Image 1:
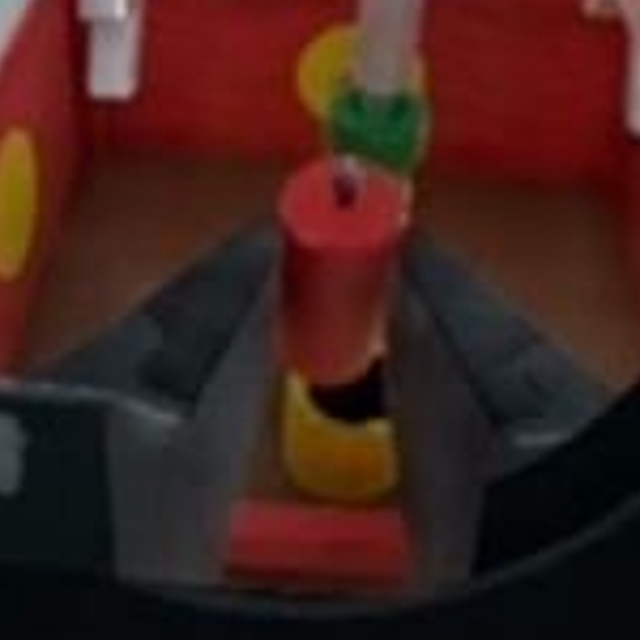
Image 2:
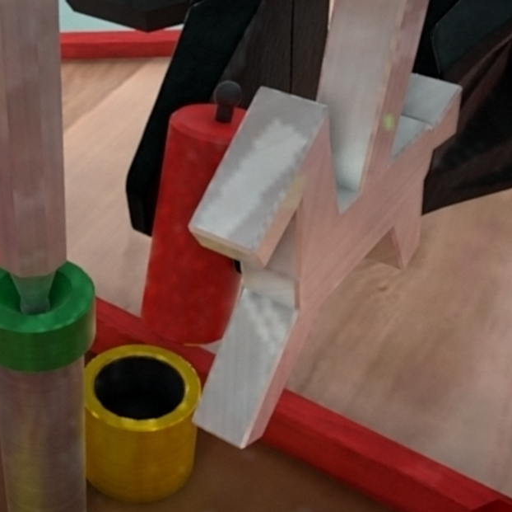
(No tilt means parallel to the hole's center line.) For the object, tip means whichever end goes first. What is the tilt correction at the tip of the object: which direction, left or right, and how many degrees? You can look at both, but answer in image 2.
Right, 5°
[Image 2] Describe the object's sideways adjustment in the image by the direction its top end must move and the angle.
Left, 5°
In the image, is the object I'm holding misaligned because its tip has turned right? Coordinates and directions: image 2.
No
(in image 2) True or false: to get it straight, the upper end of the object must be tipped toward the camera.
True
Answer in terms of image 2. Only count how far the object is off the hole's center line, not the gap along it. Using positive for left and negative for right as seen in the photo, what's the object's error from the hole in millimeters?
-6 mm
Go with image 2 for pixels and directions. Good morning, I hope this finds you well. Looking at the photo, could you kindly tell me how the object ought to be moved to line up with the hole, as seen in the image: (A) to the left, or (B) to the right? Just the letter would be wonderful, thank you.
A
